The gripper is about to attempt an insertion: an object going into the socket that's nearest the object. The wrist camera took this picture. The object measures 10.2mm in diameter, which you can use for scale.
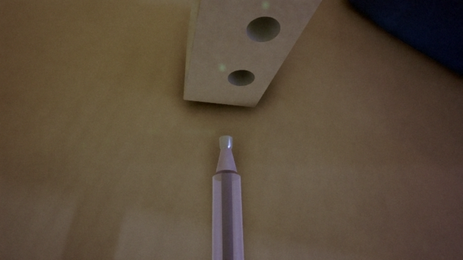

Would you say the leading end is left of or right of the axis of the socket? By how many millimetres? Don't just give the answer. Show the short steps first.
Leading end at (225, 138), socket at (241, 78)
Gap along the axis ≈ 30.3 mm
Pushed straight in, it lands at (225, 75)
Its miss has a component of 16.0 px left
Scale that way ≈ 2.25 px/mm
Offset = 16.0 / 2.25 = 7.1 mm
Answer: 7.1 mm left
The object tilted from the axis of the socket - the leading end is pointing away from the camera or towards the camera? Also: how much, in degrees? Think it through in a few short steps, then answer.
If it were straight, the object would be seen about 66° from end-on
It's seen about 64° from end-on
Its tail end leans 66 - 64 = 2° towards the camera, so its leading end points away from the camera
Answer: 2° away
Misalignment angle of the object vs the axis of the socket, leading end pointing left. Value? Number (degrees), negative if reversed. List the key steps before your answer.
Leading end at (225, 138)
30 mm back along its center line: (227, 216)
If it were straight, that would be at (226, 217)
The difference has a component of 0.8 px right
At about 2.88 px/mm, that's 0.8 / 2.88 = 0.3 mm
Its tail end leans asin(0.3 / 30) = 1° that way, so its leading end points left
Answer: 1
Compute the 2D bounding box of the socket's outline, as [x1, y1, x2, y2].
[227, 69, 254, 86]
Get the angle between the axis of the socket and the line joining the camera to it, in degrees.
54
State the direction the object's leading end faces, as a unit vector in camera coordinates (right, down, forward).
[-0.03, -0.88, 0.47]
